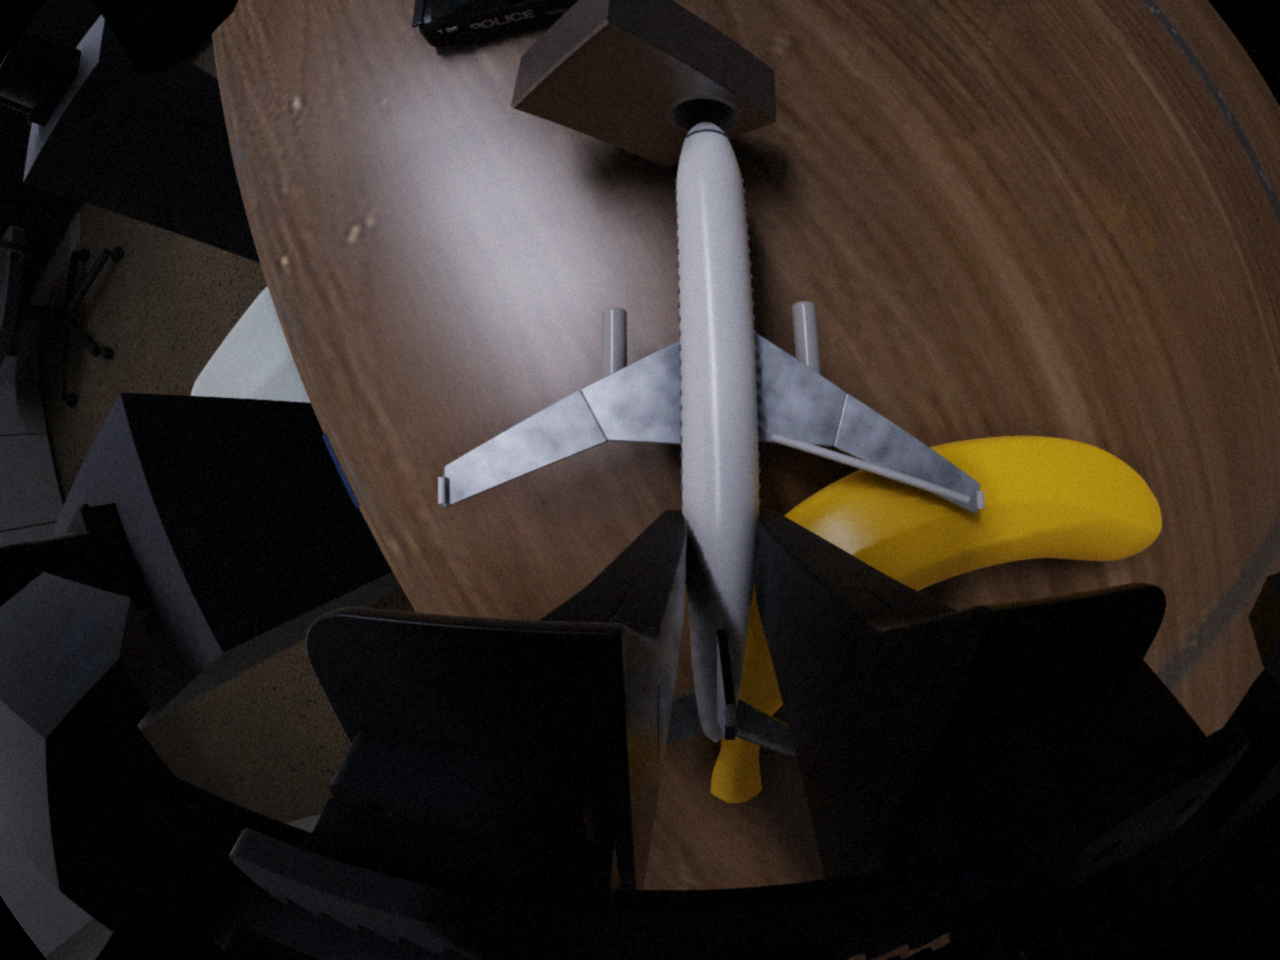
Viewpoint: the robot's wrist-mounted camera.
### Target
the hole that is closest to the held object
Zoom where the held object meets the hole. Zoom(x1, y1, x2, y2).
zoom(580, 30, 860, 310)
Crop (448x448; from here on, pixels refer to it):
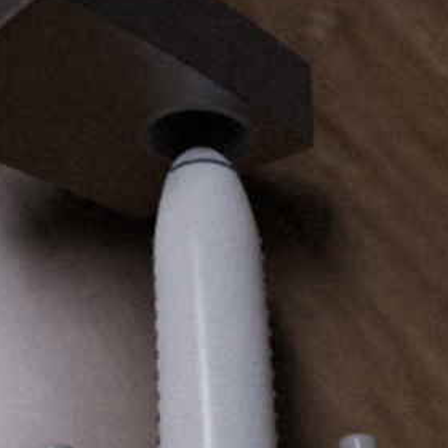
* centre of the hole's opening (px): (199, 138)
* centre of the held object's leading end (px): (200, 152)
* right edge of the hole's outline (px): (251, 142)
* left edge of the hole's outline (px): (146, 136)
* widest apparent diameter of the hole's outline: 104 px
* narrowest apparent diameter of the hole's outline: 54 px
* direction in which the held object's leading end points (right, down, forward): [-0.01, -1.00, 0.02]
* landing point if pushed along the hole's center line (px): (200, 139)

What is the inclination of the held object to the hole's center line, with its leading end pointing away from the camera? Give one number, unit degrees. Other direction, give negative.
6

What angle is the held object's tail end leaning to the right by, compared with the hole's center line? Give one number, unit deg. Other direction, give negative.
5

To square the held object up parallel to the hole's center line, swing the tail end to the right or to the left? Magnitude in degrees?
left, 5°
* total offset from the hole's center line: 0.2 mm
